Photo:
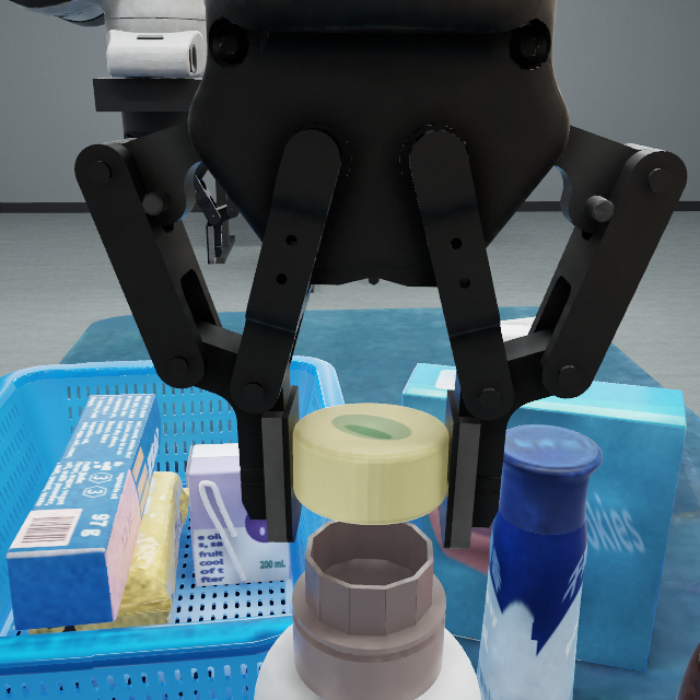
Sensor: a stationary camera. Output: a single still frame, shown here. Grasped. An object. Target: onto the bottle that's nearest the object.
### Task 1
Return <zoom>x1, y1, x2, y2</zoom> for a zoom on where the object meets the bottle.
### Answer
<zoom>250, 400, 500, 650</zoom>
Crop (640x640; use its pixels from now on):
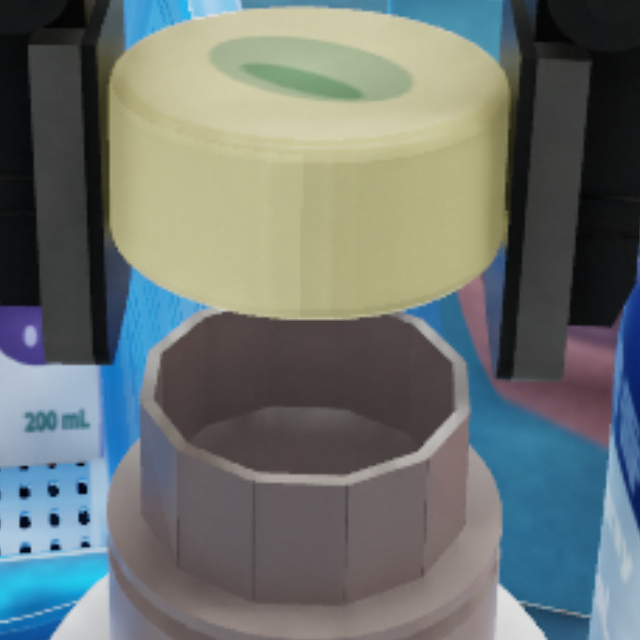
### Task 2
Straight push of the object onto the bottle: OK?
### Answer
Not yet. Swing the object's top 5.1 deg toward the viewer, pivoting on its leading end. Shift the object 4 mm toward the viewer. Then push it straight on.
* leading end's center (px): (306, 232)
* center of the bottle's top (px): (304, 380)
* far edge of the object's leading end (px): (307, 154)
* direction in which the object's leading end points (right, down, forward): [-0.01, 0.97, 0.26]
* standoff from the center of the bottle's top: 15 mm
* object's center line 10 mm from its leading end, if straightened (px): (307, 145)
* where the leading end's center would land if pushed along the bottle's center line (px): (304, 357)
